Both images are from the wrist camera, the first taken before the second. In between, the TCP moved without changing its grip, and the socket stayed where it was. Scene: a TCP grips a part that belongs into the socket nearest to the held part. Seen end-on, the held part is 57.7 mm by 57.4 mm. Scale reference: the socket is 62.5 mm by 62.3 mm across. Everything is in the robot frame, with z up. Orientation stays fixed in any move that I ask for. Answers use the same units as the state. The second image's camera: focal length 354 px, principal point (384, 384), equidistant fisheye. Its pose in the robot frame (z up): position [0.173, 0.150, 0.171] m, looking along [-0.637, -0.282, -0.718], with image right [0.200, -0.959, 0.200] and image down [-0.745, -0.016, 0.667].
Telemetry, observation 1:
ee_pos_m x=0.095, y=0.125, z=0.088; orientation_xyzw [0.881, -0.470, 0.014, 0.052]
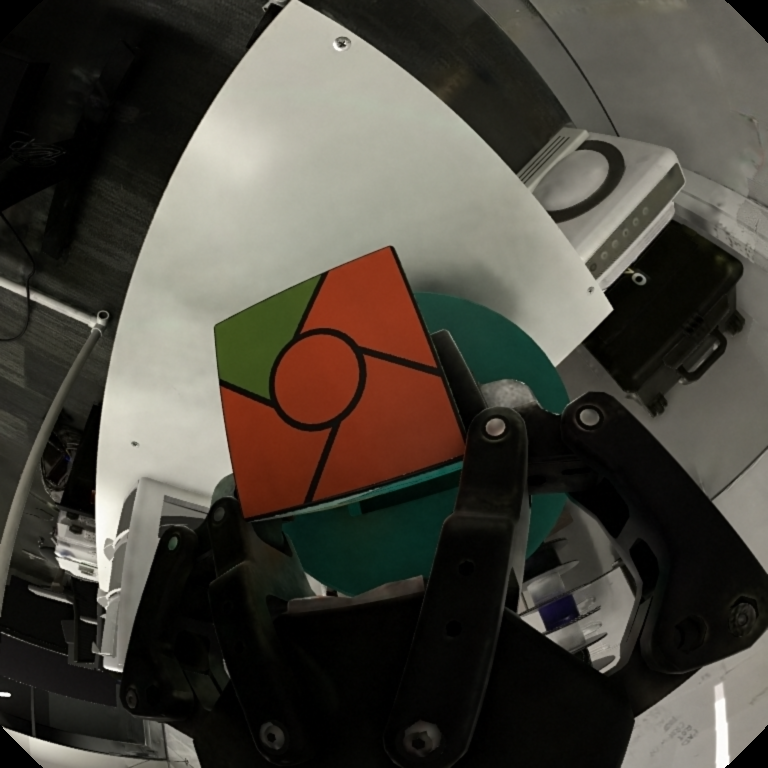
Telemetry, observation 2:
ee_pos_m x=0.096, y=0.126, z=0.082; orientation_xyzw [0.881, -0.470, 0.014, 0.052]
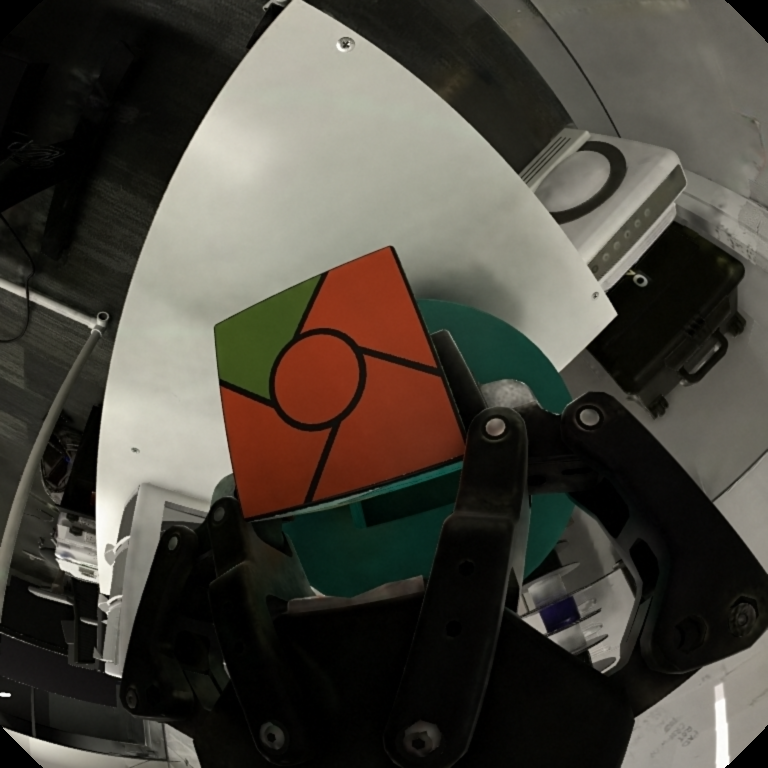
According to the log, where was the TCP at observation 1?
x=0.095, y=0.125, z=0.088
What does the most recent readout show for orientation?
[0.881, -0.470, 0.014, 0.052]
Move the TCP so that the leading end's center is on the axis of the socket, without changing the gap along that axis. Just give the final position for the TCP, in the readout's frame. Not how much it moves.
x=0.099, y=0.114, z=0.089
